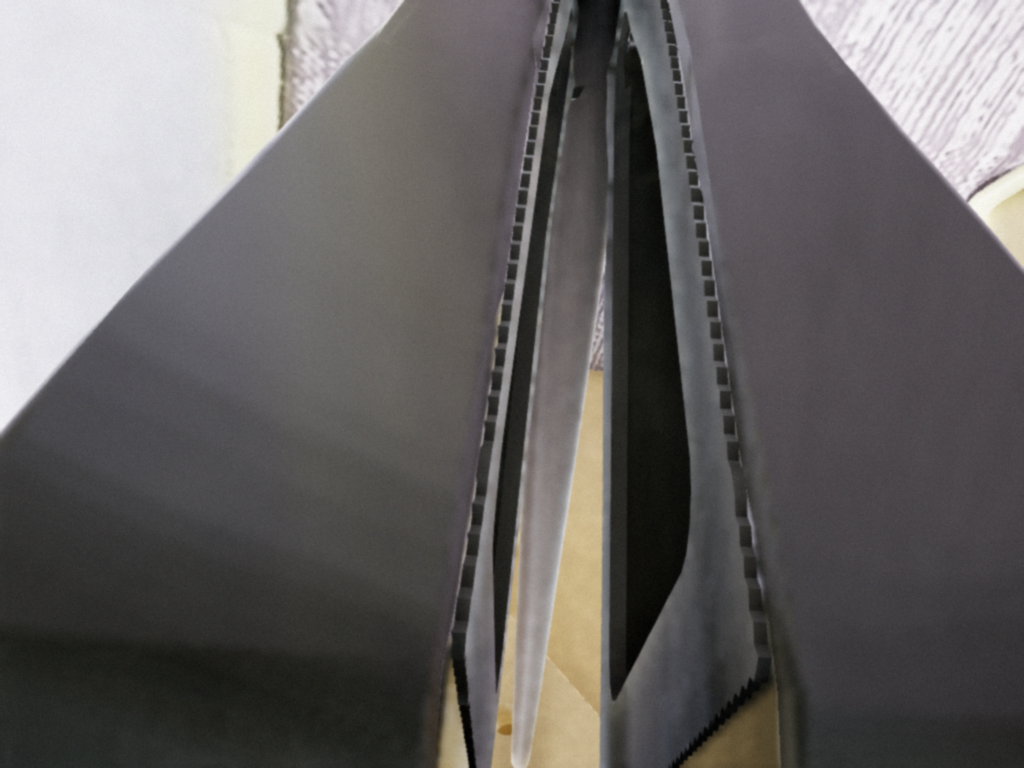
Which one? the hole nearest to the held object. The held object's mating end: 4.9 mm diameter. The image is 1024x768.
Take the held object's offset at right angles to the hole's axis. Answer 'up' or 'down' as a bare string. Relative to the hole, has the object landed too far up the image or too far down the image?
down
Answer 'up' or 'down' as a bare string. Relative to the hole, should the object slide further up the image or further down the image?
up
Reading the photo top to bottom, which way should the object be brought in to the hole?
Toward the top
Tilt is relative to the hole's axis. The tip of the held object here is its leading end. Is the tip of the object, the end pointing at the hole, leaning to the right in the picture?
No
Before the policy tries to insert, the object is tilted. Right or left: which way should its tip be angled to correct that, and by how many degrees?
Right, 2 degrees
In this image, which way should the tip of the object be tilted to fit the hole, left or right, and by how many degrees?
Right, 2 degrees
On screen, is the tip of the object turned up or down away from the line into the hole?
down
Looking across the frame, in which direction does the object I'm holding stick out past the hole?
To the right.
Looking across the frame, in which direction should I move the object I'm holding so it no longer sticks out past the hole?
To the left.
